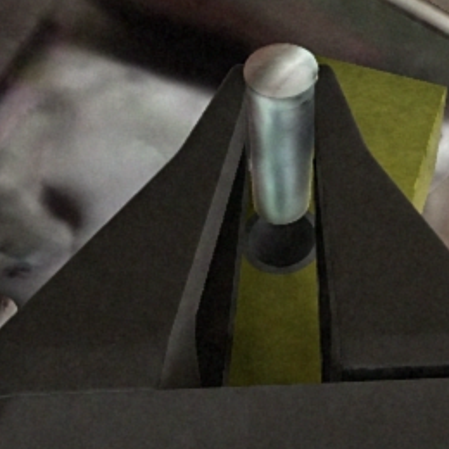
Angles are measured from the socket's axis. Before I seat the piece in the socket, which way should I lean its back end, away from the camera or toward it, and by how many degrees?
Away from the camera, by 4 degrees.
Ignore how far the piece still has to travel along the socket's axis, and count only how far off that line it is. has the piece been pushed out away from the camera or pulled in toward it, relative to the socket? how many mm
pushed out away from the camera, 3.3 mm
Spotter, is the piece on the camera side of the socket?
No
